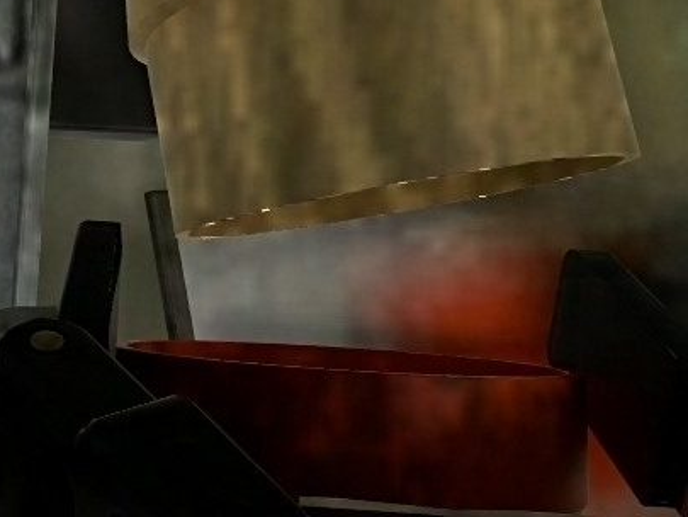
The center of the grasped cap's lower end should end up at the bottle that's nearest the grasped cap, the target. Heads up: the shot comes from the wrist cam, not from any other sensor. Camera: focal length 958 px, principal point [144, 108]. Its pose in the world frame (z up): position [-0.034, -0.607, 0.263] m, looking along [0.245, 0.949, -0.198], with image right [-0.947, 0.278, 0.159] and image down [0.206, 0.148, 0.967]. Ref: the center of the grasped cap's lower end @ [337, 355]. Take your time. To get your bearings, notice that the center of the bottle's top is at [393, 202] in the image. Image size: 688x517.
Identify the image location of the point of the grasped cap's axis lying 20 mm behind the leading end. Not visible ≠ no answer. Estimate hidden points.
[335, 483]
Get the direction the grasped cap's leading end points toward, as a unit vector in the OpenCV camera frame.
[0.05, -0.98, 0.19]
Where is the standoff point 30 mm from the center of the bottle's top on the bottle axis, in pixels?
[436, 404]
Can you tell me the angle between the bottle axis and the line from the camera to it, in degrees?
87°
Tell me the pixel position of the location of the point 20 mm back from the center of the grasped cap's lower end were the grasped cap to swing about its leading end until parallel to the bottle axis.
[362, 482]
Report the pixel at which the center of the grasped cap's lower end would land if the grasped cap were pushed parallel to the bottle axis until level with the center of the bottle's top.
[311, 221]
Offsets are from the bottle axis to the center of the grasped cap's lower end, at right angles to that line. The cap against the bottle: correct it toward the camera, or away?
toward the camera
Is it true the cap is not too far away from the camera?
No
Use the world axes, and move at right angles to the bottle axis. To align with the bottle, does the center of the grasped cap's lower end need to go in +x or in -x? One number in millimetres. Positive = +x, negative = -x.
-14
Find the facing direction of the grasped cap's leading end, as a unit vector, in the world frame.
[-0.21, 0.05, -0.98]
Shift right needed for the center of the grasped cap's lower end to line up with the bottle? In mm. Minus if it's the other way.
13
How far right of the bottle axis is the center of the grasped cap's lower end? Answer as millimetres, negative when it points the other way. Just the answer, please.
-13
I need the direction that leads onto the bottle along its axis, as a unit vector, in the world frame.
[0.00, 0.00, -1.00]
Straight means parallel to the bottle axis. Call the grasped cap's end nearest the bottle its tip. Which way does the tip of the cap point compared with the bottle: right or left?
Right
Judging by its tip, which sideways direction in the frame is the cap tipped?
Right
